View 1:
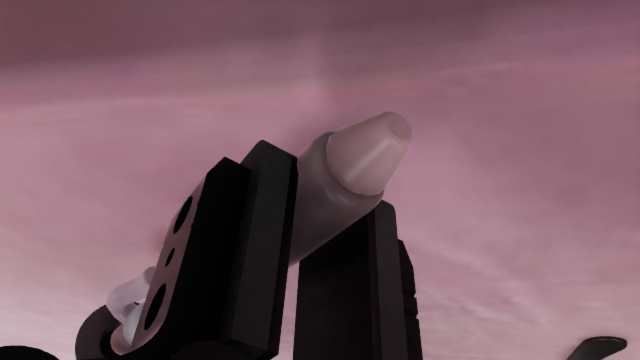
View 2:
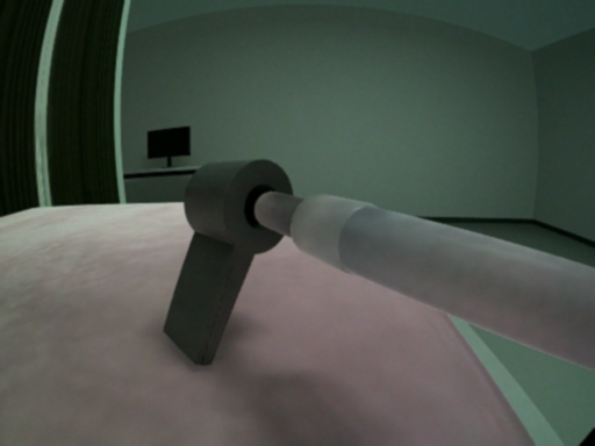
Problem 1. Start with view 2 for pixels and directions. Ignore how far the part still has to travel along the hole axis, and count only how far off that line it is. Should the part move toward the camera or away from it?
away

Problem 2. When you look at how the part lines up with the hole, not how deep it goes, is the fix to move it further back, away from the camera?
Yes

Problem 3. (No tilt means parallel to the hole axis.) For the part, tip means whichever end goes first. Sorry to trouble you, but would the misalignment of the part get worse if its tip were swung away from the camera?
Yes

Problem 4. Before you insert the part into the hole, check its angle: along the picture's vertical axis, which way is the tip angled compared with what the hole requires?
Up

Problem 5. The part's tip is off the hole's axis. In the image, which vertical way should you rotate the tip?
Down
